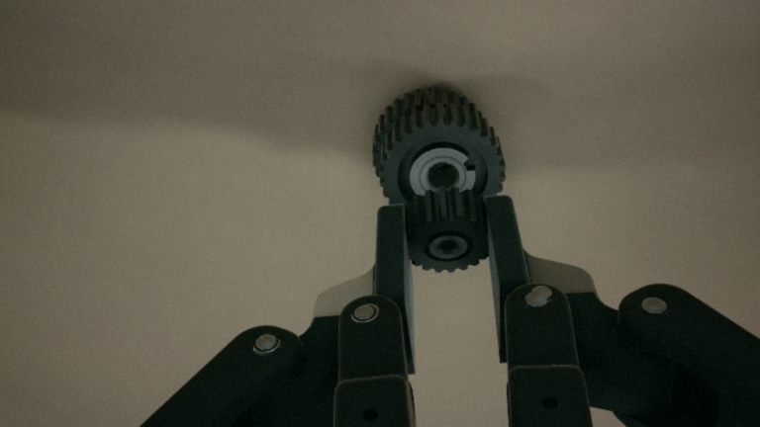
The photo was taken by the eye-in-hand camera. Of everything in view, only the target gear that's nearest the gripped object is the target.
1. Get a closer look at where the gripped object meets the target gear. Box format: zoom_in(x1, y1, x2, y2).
zoom_in(300, 60, 570, 330)
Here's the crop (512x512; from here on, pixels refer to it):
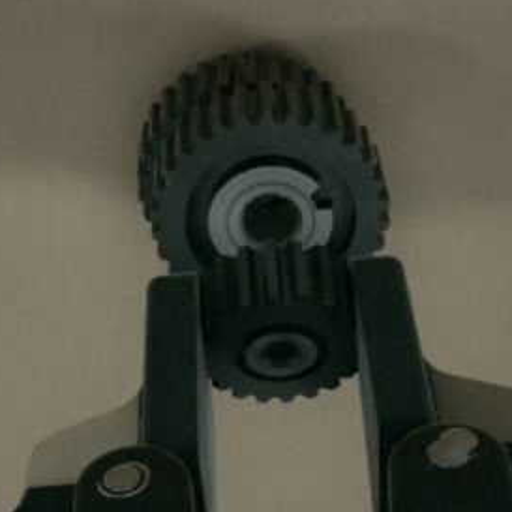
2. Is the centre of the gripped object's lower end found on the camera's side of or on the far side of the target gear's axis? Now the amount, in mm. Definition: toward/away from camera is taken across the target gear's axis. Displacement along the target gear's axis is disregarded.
3.4 mm to the far side
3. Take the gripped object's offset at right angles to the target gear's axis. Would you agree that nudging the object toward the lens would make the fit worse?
No
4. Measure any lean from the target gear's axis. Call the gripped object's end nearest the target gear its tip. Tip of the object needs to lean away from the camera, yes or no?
Yes
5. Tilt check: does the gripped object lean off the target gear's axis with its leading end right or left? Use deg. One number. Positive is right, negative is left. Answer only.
0
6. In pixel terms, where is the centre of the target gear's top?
(270, 221)
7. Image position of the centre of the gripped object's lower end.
(276, 294)
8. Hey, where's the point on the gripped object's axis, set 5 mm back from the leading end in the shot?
(278, 325)
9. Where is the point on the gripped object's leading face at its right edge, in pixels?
(362, 287)
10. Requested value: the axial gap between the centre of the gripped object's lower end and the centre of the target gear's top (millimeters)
13.4
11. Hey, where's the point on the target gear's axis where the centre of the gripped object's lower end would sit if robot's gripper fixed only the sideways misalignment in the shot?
(274, 272)
